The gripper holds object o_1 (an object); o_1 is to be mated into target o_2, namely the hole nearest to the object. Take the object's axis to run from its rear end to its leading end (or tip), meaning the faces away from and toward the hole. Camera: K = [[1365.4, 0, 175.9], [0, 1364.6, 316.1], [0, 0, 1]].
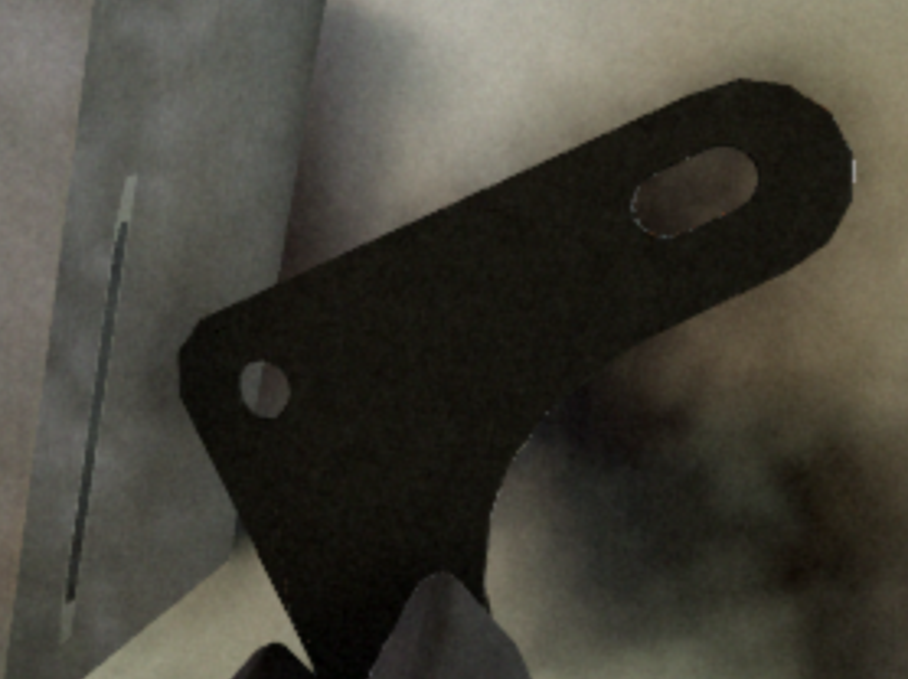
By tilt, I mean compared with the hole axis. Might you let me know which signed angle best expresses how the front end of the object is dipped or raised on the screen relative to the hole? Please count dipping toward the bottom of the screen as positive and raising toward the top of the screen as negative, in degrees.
-7°
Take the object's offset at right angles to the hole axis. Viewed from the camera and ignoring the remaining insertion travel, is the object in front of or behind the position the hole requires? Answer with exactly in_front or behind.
behind
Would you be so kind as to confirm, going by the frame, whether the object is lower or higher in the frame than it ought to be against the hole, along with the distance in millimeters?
Higher, 10 mm
